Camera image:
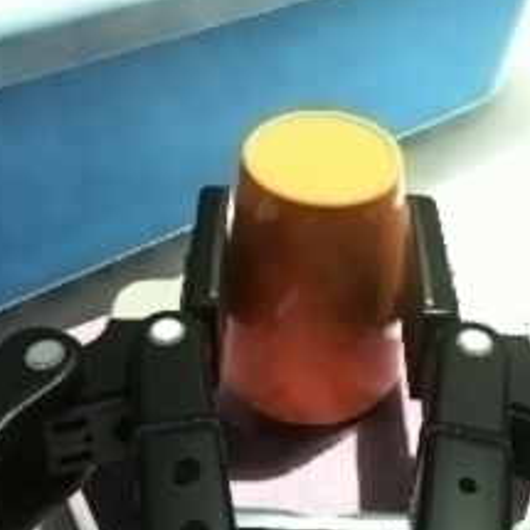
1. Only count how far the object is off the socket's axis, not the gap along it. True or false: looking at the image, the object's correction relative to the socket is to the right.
False
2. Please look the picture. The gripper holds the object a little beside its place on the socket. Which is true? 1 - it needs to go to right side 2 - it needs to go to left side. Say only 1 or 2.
2
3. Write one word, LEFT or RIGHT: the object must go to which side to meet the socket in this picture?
LEFT
